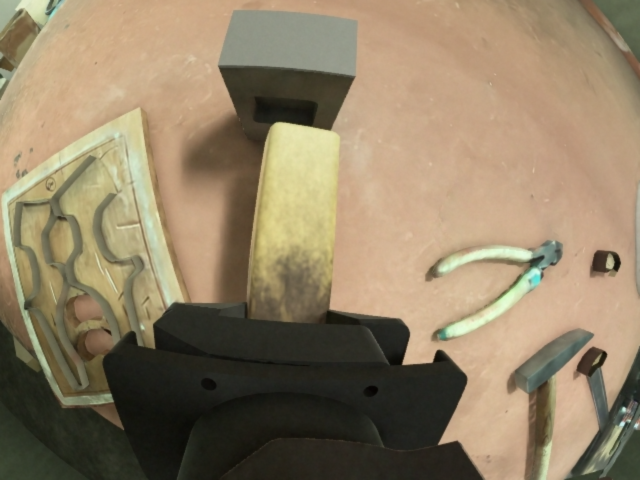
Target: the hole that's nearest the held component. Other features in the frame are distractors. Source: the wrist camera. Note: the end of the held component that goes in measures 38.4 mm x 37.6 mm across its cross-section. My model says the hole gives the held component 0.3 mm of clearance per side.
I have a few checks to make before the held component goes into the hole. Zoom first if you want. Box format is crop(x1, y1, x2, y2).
crop(150, 10, 490, 350)
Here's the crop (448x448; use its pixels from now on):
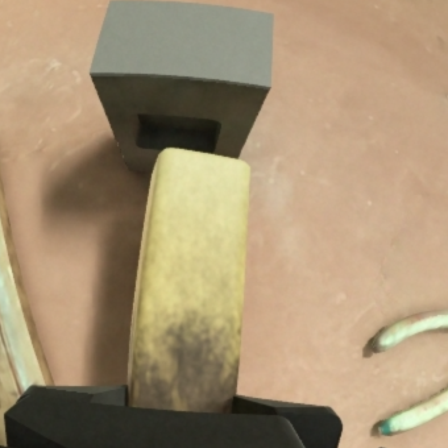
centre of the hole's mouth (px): (174, 135)
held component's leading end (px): (198, 166)
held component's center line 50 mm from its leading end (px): (186, 282)
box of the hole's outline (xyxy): [126, 113, 223, 154]
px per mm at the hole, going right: 2.3
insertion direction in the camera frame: [0.08, -1.00, -0.02]
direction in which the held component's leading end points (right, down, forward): [0.09, -1.00, 0.00]
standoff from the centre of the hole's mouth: 15 mm
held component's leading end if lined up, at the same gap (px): (171, 165)
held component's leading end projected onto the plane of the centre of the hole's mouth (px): (201, 135)

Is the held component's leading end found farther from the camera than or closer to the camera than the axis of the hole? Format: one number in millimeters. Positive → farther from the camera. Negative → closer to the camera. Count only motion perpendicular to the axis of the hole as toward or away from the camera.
-2

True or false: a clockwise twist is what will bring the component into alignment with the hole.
False

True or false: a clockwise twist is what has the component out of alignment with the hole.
True

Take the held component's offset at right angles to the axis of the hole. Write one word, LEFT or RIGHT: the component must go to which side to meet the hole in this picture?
LEFT

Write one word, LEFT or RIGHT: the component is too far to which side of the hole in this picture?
RIGHT

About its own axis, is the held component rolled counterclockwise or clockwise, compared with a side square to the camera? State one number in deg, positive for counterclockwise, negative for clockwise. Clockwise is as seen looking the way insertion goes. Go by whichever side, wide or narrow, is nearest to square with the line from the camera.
-10.0

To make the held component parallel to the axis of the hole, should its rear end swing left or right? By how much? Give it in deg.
right, 0.8°
